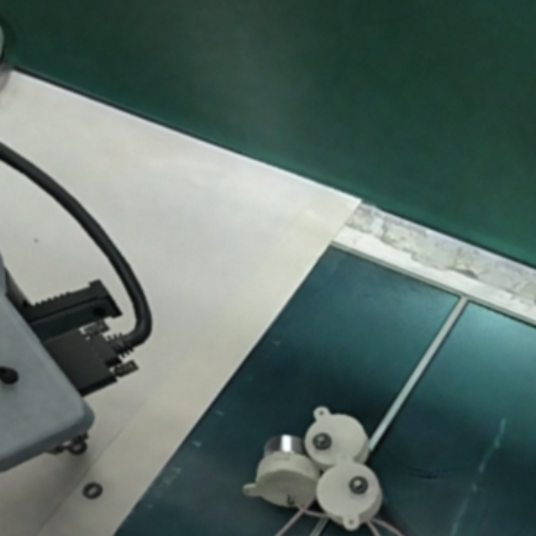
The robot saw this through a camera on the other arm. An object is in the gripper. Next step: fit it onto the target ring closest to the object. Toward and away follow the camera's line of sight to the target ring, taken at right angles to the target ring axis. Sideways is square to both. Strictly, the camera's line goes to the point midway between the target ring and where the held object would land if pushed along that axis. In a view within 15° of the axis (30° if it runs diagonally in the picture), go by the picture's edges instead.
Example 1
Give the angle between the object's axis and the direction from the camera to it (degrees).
37°
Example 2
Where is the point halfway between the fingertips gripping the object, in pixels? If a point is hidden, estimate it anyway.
(69, 445)
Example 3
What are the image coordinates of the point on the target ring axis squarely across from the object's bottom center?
(71, 442)
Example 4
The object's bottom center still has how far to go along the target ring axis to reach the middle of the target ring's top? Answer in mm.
4 mm
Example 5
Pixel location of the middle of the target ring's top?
(76, 446)
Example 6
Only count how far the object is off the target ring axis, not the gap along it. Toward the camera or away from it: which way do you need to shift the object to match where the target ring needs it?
Toward
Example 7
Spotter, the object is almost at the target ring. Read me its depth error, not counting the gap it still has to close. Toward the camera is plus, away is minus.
-2 mm
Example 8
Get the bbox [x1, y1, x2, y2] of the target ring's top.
[67, 438, 85, 453]
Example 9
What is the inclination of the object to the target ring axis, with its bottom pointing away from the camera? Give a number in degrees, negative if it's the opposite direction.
8
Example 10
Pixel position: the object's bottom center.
(67, 443)
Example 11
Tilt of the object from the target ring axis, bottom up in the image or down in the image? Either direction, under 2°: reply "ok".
Down
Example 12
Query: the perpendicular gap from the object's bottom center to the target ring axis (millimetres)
2 mm
